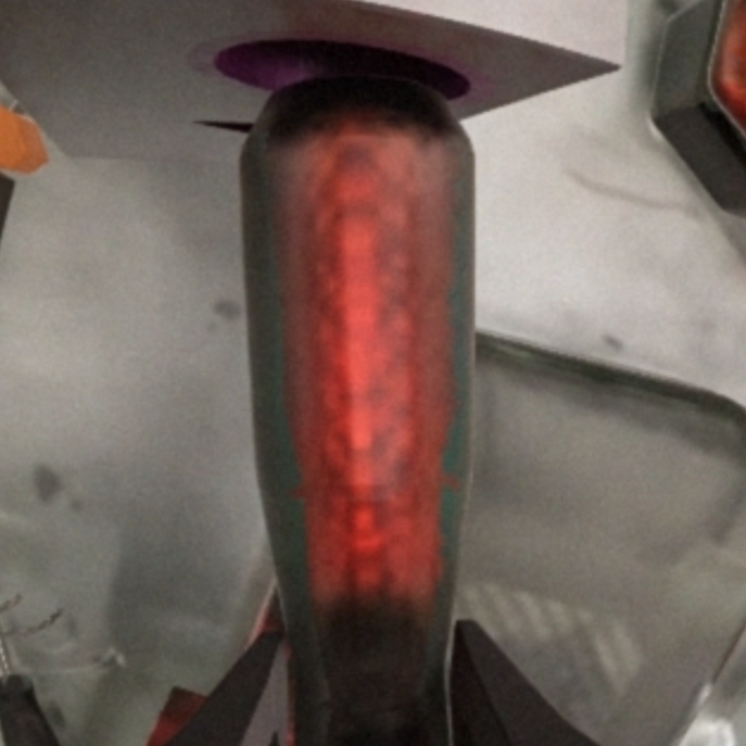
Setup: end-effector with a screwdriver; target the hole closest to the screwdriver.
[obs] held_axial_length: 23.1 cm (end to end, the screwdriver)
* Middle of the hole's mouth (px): (341, 75)
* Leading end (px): (352, 91)
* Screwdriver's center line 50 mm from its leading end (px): (375, 473)
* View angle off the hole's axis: 76.1°
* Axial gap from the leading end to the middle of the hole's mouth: 2.0 mm
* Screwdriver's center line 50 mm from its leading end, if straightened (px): (314, 467)
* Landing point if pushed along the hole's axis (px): (354, 76)
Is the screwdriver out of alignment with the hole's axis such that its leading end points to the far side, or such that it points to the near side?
Far side
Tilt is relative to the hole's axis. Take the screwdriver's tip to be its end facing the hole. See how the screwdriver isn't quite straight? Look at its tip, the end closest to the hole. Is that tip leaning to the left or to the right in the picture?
Left
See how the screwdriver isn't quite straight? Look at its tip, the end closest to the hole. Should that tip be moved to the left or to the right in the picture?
Right
